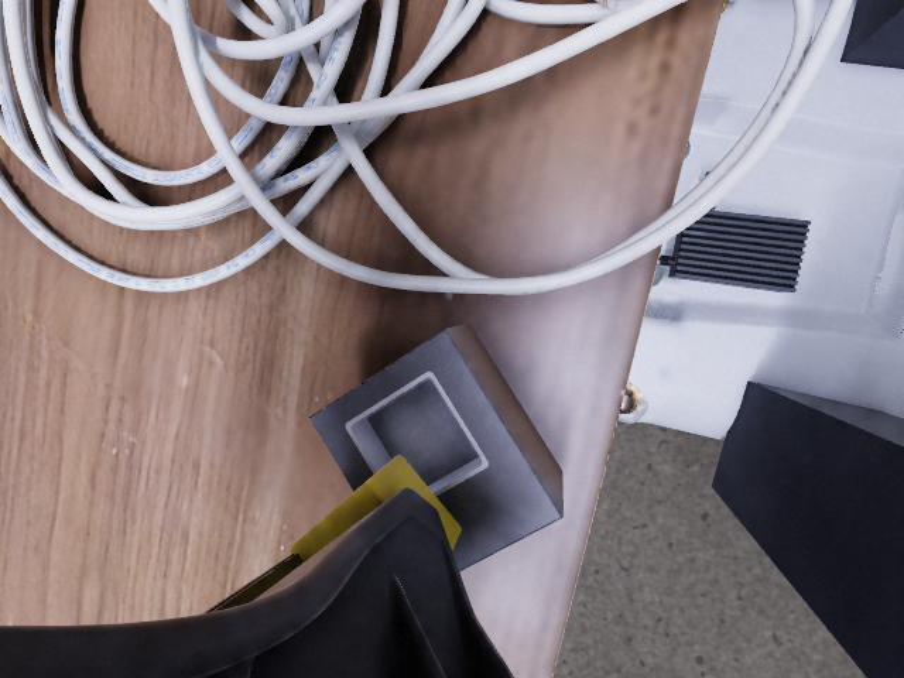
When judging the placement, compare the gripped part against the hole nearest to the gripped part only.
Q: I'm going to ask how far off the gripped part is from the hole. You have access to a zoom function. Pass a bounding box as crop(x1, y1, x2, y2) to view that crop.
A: crop(100, 218, 560, 678)
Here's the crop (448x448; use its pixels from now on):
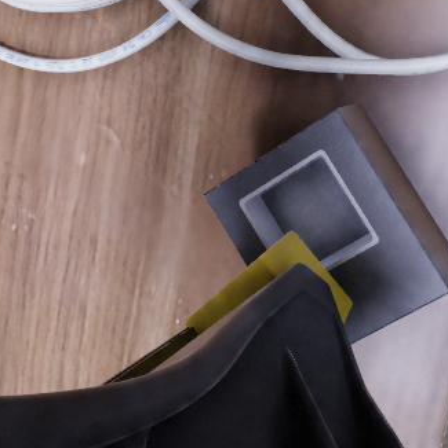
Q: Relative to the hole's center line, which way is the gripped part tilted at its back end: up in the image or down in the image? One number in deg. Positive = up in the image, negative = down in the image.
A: +2
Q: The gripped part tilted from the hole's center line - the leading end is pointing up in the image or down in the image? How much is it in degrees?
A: Down, 2 deg
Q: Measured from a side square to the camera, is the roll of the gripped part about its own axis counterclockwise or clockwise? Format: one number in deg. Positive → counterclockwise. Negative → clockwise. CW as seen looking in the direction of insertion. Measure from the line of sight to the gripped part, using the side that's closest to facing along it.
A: -10
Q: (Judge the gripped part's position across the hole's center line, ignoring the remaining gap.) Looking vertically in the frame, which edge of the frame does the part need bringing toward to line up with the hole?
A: The top edge
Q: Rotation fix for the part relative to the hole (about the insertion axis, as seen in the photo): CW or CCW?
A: CW
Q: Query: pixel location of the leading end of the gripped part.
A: [290, 293]
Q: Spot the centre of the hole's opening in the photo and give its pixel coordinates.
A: [307, 220]
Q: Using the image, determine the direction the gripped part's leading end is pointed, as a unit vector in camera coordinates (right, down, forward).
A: [0.21, -0.04, 0.98]
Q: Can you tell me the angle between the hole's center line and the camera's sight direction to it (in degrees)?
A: 22 deg
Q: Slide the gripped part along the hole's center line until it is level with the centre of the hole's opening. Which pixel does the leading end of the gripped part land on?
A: [295, 285]
